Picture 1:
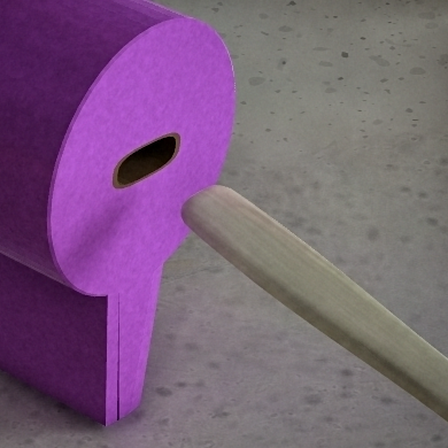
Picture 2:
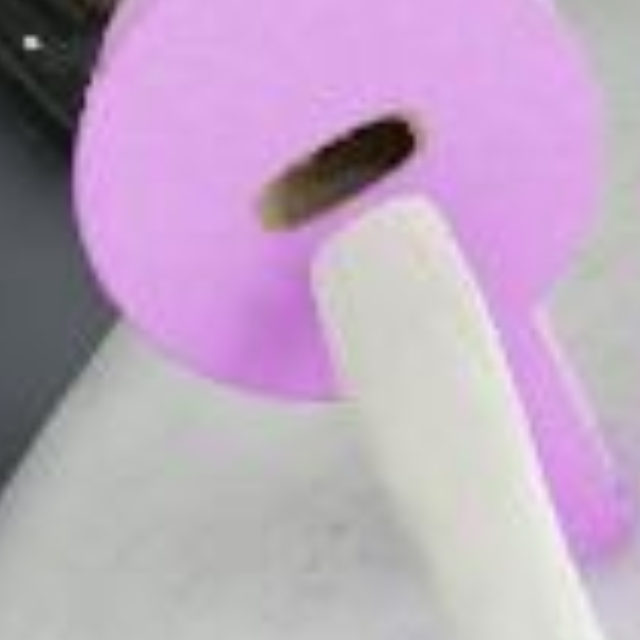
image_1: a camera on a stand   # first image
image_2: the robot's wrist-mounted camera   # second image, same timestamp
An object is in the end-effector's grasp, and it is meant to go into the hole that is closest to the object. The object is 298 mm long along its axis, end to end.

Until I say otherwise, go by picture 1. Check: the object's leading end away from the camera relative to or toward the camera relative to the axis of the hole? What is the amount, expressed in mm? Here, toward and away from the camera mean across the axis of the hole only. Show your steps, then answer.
Picture 1: leading end at [196, 196], hole at [146, 160]
Picture 2: leading end at [367, 225], hole at [339, 171]
Let g be the gap along the axis, d the offset away from picture 1's camera, and s the offset downward in picture 1
s ≈ 3.1 mm
In picture 1 it looks 14.5 mm out along the axis: 0.85 g + 0.53 d = 14.5
In picture 2 it looks 2.6 mm across the axis (right is positive): 0.98 d - 0.19 s = 2.6
Solving: g = 15.0 mm, d = 3.3 mm
So: away, 3.3 mm
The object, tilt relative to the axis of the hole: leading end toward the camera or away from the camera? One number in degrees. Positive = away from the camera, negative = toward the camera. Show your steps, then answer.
If it were straight, the object would be seen about 60° from end-on
It's seen about 69° from end-on
Its back end leans 69 - 60 = 9° away from the camera, so its leading end points toward the camera
So: -9
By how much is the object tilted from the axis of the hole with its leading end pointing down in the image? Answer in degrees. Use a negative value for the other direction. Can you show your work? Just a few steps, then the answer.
Leading end at [196, 196]
50 mm back along its center line: [352, 319]
If it were straight, that would be at [366, 274]
The difference has a component of 47.4 px down in the image
At about 4.3 px/mm, that's 47.4 / 4.3 = 11.0 mm
Its back end leans asin(11.0 / 50) = 13° that way, so its leading end points up in the image
So: -13
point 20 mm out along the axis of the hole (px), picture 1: [211, 189]
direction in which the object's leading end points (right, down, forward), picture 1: [-0.72, -0.59, 0.37]
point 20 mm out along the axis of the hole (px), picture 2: [346, 215]
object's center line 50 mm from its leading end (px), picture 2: [447, 446]
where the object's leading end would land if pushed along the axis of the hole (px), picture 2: [361, 191]
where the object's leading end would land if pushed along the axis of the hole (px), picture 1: [148, 174]
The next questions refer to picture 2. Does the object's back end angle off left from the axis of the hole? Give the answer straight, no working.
no
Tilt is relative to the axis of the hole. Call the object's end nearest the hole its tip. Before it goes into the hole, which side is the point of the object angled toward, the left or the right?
It's angled toward the left.
